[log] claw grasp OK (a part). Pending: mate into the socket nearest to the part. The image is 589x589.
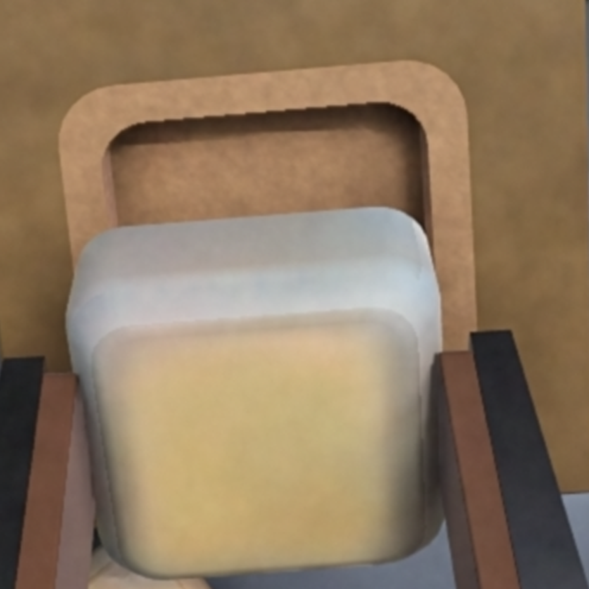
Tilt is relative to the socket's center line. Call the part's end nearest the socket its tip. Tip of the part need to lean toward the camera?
No
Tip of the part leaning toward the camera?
Yes
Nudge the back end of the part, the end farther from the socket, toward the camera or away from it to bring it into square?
Toward the camera
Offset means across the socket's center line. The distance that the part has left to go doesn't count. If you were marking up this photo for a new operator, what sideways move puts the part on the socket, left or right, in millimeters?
Right, 1.6 mm
